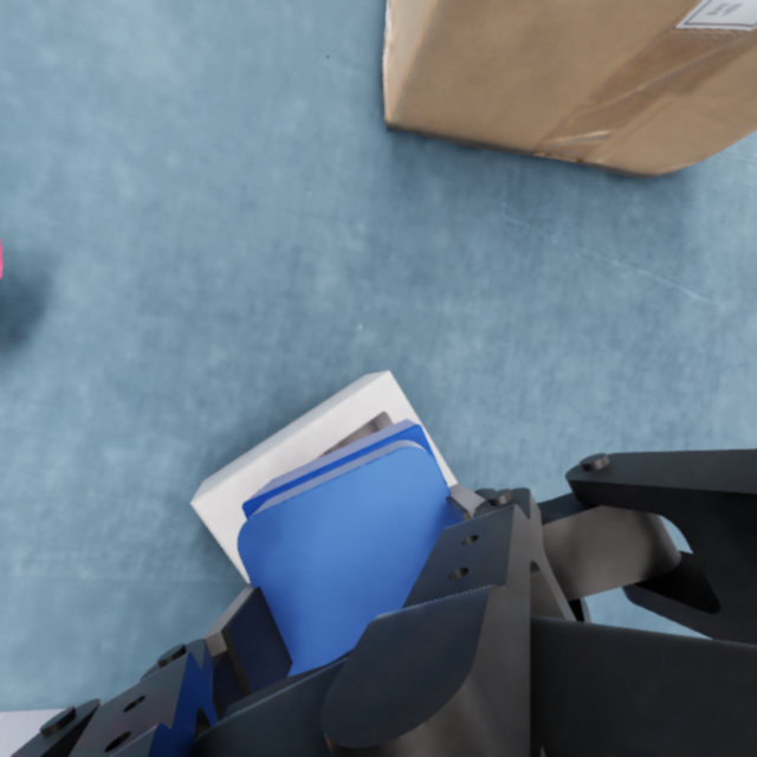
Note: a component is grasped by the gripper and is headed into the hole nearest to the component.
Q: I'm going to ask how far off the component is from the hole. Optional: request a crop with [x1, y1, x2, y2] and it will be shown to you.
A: [190, 280, 600, 690]
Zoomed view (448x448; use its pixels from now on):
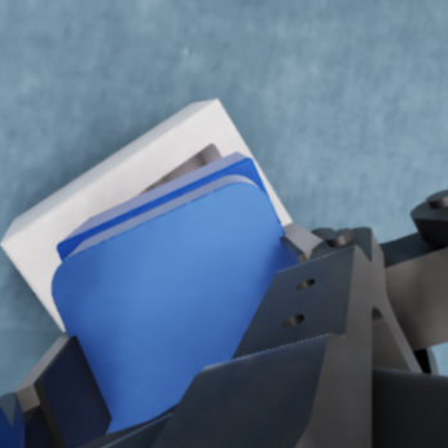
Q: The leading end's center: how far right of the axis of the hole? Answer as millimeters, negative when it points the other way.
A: -2
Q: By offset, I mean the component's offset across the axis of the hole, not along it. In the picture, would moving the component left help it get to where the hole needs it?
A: No
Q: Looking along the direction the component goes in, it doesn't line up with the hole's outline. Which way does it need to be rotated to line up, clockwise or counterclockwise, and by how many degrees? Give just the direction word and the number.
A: counterclockwise 9.0
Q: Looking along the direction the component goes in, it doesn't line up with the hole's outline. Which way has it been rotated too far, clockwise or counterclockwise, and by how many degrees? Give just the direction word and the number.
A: clockwise 9.0
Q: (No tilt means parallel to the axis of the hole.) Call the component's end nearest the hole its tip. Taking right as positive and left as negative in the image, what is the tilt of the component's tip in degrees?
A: 15.9°
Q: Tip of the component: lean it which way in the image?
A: Left
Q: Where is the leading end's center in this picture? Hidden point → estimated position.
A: [197, 261]
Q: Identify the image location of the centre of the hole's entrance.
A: [190, 251]
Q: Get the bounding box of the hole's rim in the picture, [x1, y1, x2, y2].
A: [77, 141, 289, 367]
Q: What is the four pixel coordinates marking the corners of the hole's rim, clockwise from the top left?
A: [77, 236], [213, 141], [289, 264], [167, 367]
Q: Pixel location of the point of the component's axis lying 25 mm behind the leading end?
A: [197, 284]
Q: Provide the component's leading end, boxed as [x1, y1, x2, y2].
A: [85, 150, 308, 377]
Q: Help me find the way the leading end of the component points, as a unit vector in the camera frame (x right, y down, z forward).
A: [-0.02, 0.06, 1.00]
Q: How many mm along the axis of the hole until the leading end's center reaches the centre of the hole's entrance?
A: 14 mm
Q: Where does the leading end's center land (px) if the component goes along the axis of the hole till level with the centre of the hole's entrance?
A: [187, 251]
